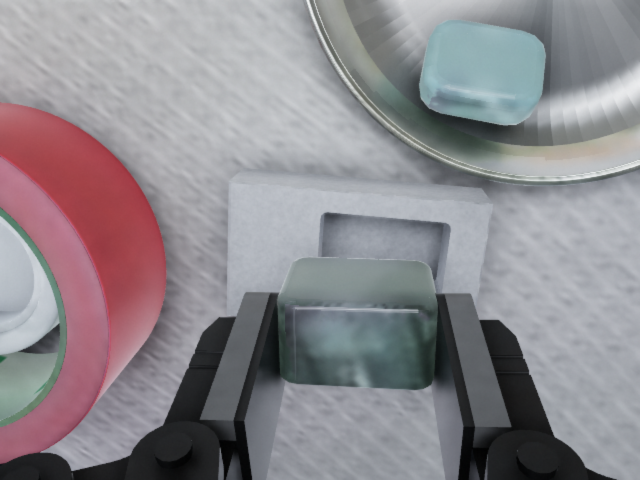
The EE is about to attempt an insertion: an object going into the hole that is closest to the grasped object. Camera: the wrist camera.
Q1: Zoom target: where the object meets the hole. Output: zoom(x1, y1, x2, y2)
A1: zoom(230, 110, 500, 380)
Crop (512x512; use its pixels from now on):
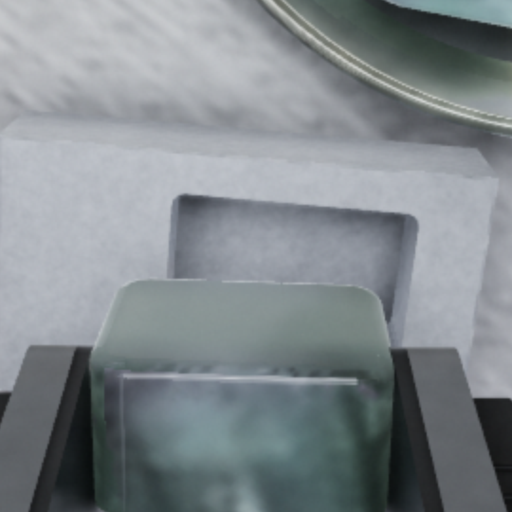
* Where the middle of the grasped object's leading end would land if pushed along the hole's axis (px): [253, 257]
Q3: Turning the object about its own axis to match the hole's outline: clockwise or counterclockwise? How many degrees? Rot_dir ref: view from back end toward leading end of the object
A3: Clockwise, 4°
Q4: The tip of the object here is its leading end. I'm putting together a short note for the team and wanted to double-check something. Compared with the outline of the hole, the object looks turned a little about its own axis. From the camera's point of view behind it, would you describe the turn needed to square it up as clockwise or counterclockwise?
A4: Clockwise
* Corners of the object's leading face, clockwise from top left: [127, 273], [371, 281], [362, 421], [130, 411]
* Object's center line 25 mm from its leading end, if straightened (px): [239, 447]
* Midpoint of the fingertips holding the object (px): [240, 453]
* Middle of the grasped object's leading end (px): [246, 348]
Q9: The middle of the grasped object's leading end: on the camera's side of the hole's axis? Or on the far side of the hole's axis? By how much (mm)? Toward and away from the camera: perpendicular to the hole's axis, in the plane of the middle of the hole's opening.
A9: Camera's side, 3.5 mm
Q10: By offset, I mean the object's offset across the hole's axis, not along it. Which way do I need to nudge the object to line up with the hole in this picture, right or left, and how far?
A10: Right, 5.2 mm
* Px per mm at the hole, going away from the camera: 6.2
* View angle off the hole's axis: 20°
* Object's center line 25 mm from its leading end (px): [238, 451]
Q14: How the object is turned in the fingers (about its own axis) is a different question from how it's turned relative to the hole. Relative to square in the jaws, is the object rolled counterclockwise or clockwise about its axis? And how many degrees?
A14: Clockwise, 1°
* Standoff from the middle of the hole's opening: 34.8 mm
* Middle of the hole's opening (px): [287, 280]
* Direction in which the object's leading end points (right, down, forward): [0.10, -0.32, 0.94]
